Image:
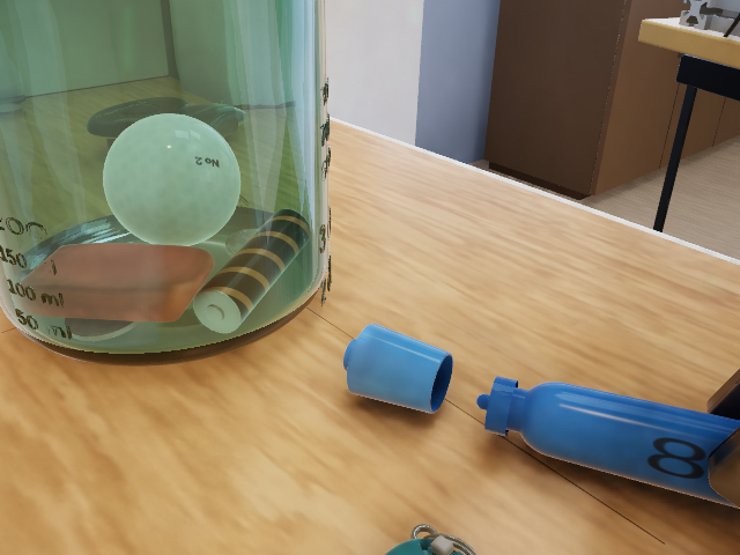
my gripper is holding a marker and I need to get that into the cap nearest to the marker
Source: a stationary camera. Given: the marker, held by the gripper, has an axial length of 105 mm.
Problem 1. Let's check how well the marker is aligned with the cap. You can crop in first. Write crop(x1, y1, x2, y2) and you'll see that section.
crop(370, 200, 680, 510)
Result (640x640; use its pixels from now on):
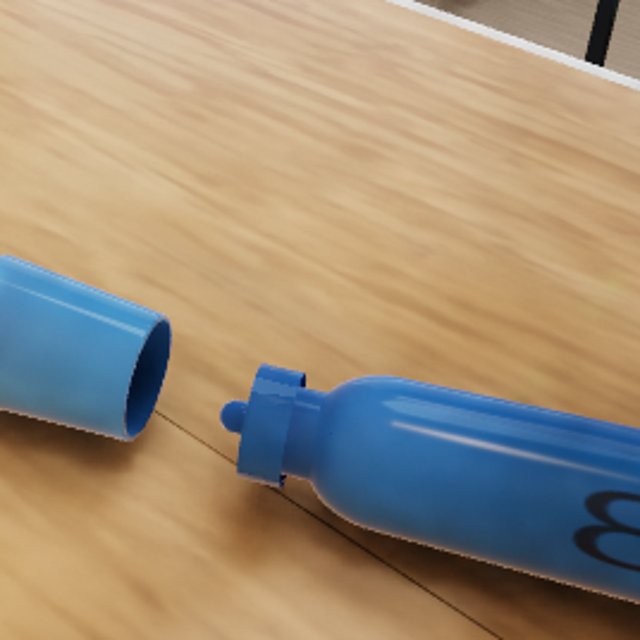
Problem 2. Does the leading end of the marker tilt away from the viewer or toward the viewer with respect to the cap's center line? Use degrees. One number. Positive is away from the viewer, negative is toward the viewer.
-4
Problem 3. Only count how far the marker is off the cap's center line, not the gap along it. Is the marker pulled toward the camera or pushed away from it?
pulled
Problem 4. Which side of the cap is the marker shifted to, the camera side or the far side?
The camera side, 1.7 mm.
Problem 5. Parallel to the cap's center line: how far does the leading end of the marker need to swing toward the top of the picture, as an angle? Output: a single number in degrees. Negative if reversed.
4
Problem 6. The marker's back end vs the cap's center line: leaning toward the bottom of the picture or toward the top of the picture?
up
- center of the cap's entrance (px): [148, 378]
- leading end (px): [220, 412]
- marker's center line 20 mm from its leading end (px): [400, 456]
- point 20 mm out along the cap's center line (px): [315, 431]
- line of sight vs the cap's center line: 75°
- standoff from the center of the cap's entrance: 9.5 mm
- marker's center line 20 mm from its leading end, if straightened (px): [396, 469]
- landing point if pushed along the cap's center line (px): [141, 387]
